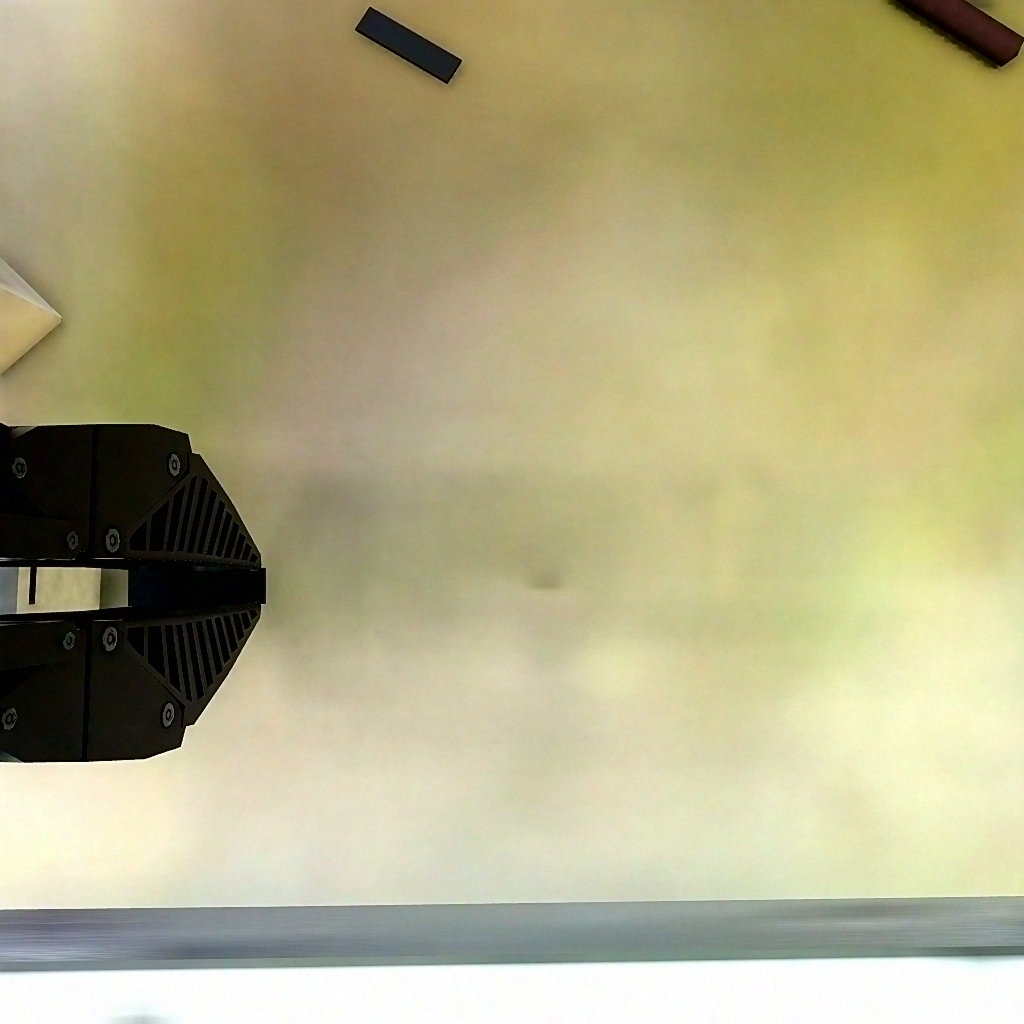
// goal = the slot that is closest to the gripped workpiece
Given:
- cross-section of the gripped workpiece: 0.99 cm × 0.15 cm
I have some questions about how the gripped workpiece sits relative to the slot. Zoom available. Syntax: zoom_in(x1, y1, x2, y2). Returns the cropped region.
zoom_in(0, 390, 360, 750)
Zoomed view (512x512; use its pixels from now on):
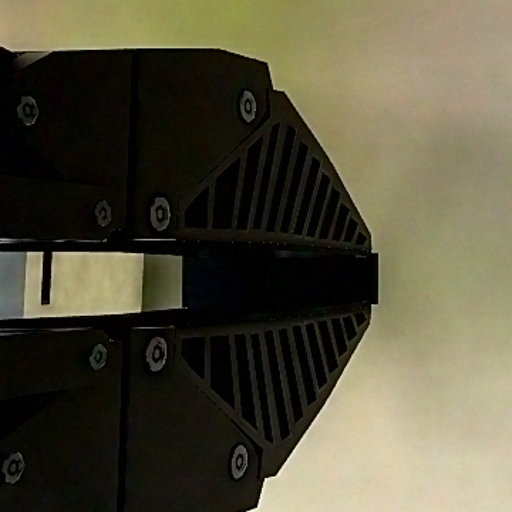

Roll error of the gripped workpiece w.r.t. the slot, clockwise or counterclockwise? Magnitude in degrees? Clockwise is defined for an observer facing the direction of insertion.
counterclockwise, 1 degree
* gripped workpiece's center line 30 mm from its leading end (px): (336, 279)
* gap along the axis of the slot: 28 mm

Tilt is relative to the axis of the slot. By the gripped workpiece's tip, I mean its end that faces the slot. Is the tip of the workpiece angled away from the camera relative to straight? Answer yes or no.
yes

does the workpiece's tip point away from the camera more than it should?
yes

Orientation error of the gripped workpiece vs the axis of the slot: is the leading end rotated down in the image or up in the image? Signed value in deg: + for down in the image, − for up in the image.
1
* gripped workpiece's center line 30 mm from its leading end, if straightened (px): (339, 281)
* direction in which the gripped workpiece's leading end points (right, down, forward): [-1.00, 0.02, 0.03]
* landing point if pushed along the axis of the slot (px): (34, 281)
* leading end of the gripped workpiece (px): (183, 281)

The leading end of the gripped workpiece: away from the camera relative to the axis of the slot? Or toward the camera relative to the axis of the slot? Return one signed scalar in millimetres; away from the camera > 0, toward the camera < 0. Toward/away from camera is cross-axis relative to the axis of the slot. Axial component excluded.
-4

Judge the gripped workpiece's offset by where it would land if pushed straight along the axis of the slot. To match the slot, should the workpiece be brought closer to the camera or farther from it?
Farther
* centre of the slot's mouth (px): (46, 272)
